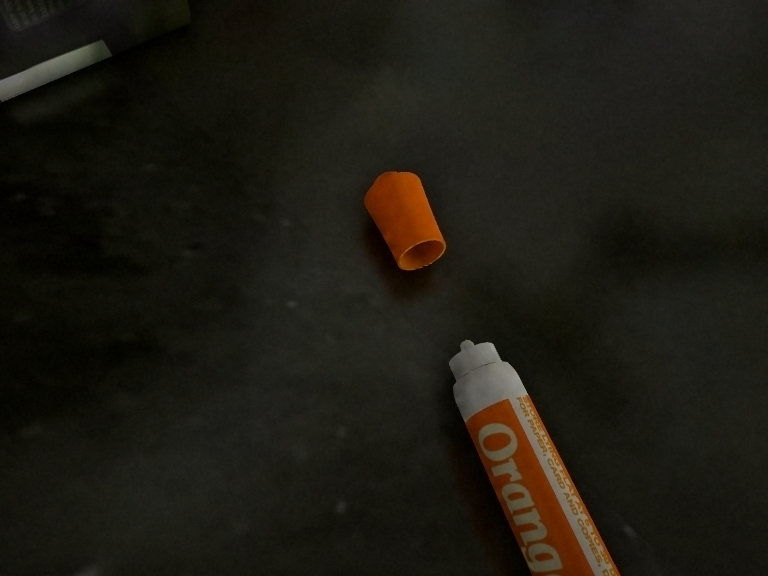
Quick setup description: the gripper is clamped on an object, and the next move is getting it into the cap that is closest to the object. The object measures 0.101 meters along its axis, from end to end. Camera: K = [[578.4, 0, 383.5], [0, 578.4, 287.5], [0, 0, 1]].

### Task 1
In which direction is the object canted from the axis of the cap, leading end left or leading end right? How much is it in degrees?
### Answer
0°
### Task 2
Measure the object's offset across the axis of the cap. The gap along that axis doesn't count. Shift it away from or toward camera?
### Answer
Away
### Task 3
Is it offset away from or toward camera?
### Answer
Toward
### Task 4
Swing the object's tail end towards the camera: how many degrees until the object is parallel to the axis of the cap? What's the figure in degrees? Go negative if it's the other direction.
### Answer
-1
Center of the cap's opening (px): (421, 255)
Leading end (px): (464, 340)
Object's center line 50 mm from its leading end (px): (557, 537)
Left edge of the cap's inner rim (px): (400, 265)
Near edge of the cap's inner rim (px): (416, 244)
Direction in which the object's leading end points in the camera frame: [-0.35, -0.82, 0.46]
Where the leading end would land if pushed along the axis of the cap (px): (421, 250)
